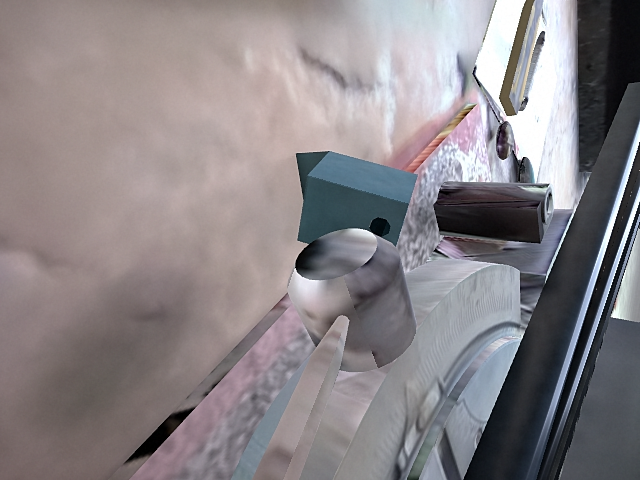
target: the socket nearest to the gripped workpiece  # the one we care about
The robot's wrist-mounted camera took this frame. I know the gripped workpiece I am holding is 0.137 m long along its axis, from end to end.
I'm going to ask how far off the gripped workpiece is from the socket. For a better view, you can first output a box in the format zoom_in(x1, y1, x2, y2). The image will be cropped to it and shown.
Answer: zoom_in(230, 170, 490, 430)
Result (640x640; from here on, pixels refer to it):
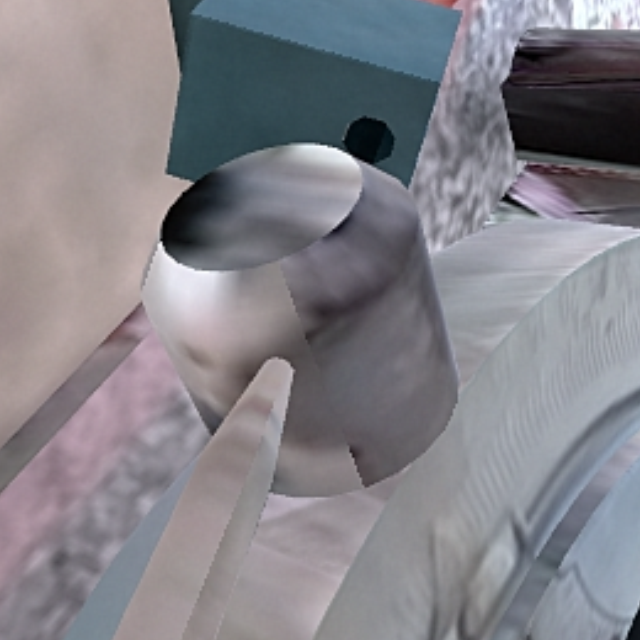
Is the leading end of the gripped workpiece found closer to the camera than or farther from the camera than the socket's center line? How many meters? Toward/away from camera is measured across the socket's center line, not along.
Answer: 0.0027 m closer
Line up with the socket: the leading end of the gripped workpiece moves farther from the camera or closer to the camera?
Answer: farther
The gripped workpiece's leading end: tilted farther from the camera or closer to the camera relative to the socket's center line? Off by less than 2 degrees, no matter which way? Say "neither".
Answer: farther
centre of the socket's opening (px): (368, 140)
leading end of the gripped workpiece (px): (278, 370)
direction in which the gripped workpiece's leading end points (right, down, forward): [0.29, -0.41, 0.87]
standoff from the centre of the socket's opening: 0.0703 m
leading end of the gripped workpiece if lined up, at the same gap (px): (270, 384)
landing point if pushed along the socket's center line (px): (375, 128)
